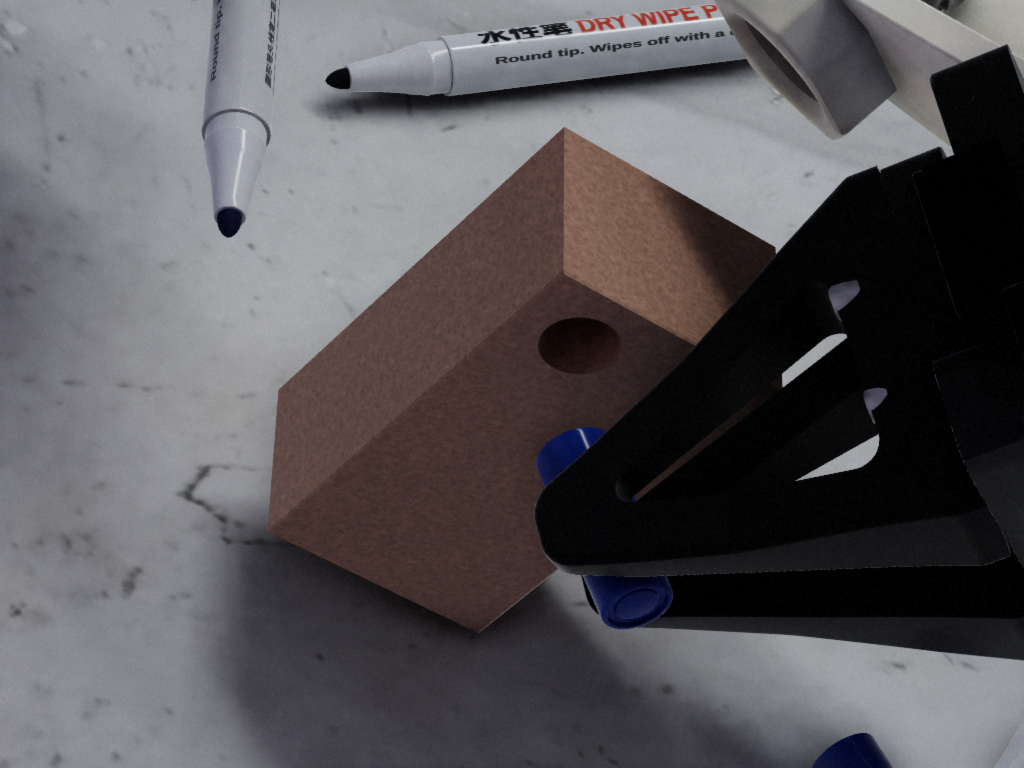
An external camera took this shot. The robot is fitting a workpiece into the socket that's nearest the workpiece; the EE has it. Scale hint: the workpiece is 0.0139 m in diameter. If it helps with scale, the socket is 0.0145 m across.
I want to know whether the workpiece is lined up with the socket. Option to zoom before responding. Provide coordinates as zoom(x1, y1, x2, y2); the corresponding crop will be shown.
zoom(410, 320, 840, 750)
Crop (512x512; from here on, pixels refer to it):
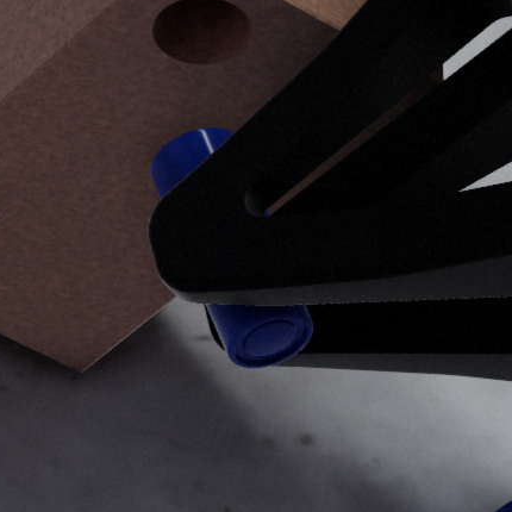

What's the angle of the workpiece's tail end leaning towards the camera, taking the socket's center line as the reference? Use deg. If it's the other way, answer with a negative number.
-4

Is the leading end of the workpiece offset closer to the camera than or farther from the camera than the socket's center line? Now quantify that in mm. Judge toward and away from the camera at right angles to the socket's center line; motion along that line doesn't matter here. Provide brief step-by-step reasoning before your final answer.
Leading end at (194, 157), socket at (202, 31)
Gap along the axis ≈ 15.4 mm
Pushed straight in, it lands at (195, 79)
Its miss has a component of 48.2 px farther from the camera
Scale that way ≈ 4.58 px/mm
Offset = 48.2 / 4.58 = 10.5 mm
So: 10.5 mm farther

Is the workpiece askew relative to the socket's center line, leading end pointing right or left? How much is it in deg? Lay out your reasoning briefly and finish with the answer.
Leading end at (194, 157)
30 mm back along its center line: (261, 319)
If it were straight, that would be at (194, 318)
The difference has a component of 67.6 px right
At about 7.09 px/mm, that's 67.6 / 7.09 = 9.5 mm
Its tail end leans asin(9.5 / 30) = 18° that way, so its leading end points left
So: 18 deg left
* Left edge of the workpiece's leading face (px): (149, 170)
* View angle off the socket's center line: 47 deg
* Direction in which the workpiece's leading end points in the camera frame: [-0.31, -0.75, 0.59]
